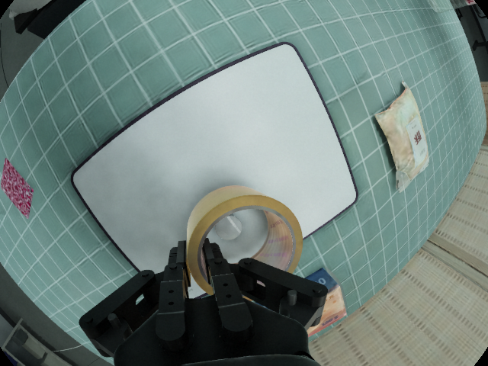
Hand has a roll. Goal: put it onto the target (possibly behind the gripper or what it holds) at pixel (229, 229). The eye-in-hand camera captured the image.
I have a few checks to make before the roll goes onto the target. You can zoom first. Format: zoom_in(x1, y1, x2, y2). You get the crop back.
zoom_in(130, 150, 290, 310)
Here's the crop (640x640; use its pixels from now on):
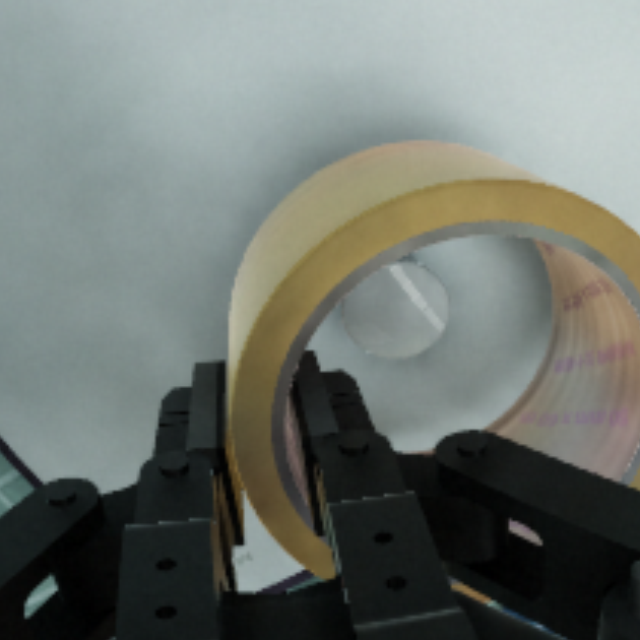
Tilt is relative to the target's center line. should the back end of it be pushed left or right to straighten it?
left
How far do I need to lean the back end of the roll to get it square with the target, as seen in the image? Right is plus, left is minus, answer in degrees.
-6°
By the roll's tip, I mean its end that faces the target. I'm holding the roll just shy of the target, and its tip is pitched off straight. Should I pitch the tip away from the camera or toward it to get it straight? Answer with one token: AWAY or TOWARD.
TOWARD
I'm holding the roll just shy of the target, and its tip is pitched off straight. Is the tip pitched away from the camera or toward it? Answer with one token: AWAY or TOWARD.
AWAY
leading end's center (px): (416, 324)
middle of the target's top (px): (398, 316)
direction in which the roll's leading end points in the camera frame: [-0.26, -0.11, 0.96]
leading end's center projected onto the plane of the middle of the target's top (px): (412, 310)
